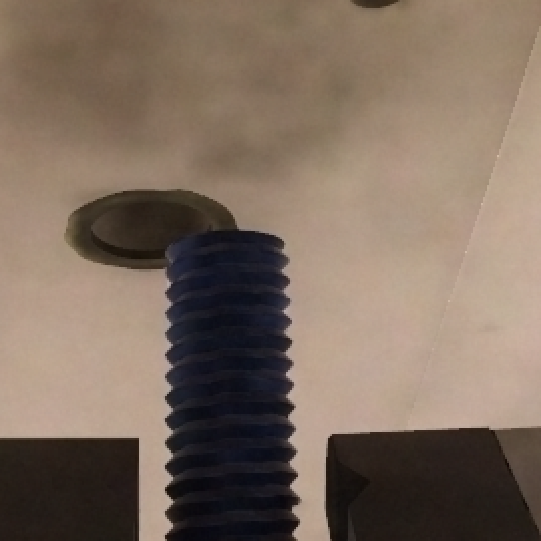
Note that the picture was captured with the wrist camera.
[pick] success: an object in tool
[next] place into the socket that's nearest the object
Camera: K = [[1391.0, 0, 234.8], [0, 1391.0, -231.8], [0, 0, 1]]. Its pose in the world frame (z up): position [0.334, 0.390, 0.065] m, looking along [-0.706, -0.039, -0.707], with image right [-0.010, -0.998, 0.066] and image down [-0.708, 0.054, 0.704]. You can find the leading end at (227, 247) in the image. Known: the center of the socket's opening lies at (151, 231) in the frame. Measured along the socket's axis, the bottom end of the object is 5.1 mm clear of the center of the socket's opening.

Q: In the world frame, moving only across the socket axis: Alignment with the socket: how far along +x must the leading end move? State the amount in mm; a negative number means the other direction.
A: -7.2
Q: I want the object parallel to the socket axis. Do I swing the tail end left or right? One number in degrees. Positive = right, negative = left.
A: 2.0
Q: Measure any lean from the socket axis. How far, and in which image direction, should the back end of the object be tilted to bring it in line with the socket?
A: 2.0° to the right
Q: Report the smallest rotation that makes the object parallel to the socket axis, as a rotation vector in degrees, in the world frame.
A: [2, 11, 0]
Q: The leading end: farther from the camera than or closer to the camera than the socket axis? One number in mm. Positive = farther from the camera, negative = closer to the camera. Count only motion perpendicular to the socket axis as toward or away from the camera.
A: -7.3
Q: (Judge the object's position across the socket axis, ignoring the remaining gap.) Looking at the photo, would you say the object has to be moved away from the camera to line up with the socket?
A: Yes
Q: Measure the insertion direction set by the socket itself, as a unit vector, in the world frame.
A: [0.00, 0.00, -1.00]
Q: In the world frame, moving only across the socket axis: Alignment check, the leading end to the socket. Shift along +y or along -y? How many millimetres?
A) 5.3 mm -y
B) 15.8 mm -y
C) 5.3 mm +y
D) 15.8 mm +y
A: C
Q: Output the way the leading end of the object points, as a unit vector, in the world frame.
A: [0.19, -0.04, -0.98]
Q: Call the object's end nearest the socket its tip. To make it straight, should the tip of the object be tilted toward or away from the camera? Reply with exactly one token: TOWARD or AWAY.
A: AWAY
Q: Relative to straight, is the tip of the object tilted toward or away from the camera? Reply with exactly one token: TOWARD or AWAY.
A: TOWARD
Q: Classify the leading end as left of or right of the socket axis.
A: right
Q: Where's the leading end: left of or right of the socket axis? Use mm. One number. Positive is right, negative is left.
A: 5.2
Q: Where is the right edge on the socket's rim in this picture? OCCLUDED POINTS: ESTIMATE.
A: (212, 227)
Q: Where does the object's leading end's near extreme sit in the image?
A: (227, 229)
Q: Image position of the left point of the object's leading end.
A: (164, 248)
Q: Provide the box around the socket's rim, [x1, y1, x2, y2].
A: [89, 201, 211, 259]
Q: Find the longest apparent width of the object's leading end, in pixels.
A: 123
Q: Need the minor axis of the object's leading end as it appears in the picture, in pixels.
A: 33
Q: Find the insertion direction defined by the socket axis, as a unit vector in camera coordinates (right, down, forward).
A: [-0.07, -0.70, 0.71]
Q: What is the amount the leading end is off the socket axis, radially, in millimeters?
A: 9.0
